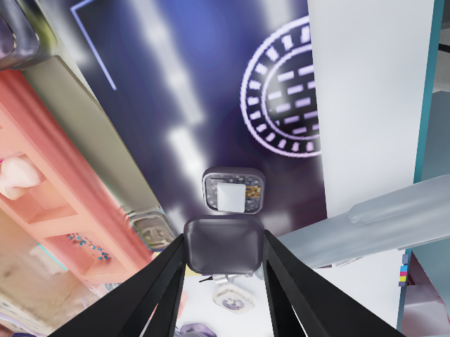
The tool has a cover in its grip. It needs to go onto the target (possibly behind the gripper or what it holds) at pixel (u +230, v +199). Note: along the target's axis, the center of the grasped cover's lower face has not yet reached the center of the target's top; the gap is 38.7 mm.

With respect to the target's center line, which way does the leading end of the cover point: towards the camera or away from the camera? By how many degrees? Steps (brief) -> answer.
Leading end at [223, 244]
10 mm back along its center line: [223, 257]
If it were straight, that would be at [221, 260]
The difference has a component of 3.2 px towards the camera
At about 1.26 px/mm, that's 3.2 / 1.26 = 2.5 mm
Its back end leans asin(2.5 / 10) = 14° that way, so its leading end points away from the camera
Answer: away, 14°
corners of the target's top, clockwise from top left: [216, 184], [246, 186], [244, 213], [217, 211]
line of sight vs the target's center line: 39°
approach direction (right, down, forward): [0.13, -0.49, 0.86]
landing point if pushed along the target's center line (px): [231, 199]
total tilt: 16°
